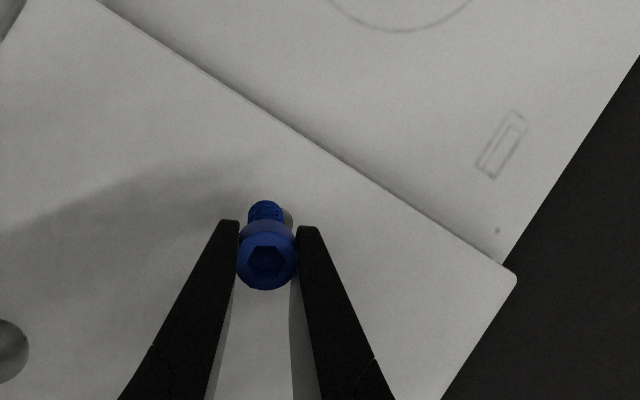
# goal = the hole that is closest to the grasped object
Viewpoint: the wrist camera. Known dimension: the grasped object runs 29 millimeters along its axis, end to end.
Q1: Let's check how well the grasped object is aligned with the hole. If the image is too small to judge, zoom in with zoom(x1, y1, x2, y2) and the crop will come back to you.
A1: zoom(170, 50, 360, 240)
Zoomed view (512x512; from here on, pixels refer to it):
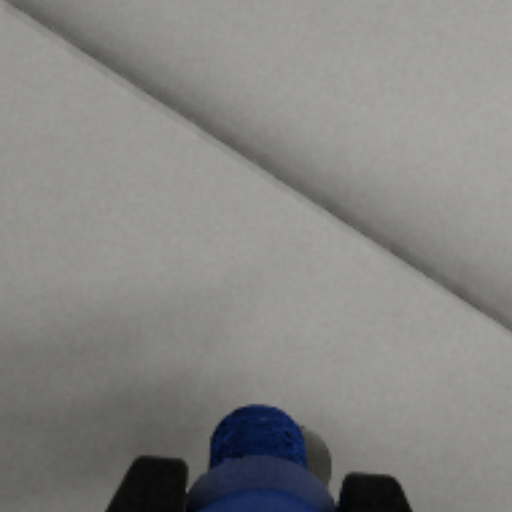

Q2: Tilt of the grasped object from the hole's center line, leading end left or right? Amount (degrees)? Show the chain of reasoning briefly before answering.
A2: Leading end at (257, 447)
10 mm back along its center line: (257, 486)
If it were straight, that would be at (289, 480)
The difference has a component of 30.7 px left
At about 11.62 px/mm, that's 30.7 / 11.62 = 2.6 mm
Its back end leans asin(2.6 / 10) = 15° that way, so its leading end points right
So: right, 15°

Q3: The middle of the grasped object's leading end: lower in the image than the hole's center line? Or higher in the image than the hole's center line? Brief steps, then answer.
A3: Leading end at (257, 447), hole at (285, 472)
Gap along the axis ≈ 9.9 mm
Pushed straight in, it lands at (228, 417)
Its miss has a component of 60.0 px up in the image
Scale that way ≈ 10.27 px/mm
Offset = 60.0 / 10.27 = 5.8 mm
So: higher

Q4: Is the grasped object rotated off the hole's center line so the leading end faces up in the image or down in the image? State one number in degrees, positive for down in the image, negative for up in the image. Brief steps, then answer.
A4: Leading end at (257, 447)
10 mm back along its center line: (257, 486)
If it were straight, that would be at (289, 480)
The difference has a component of 4.0 px down in the image
At about 11.42 px/mm, that's 4.0 / 11.42 = 0.4 mm
Its back end leans asin(0.4 / 10) = 2° that way, so its leading end points up in the image
So: -2
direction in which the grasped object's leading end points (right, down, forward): [-0.07, -0.30, 0.95]
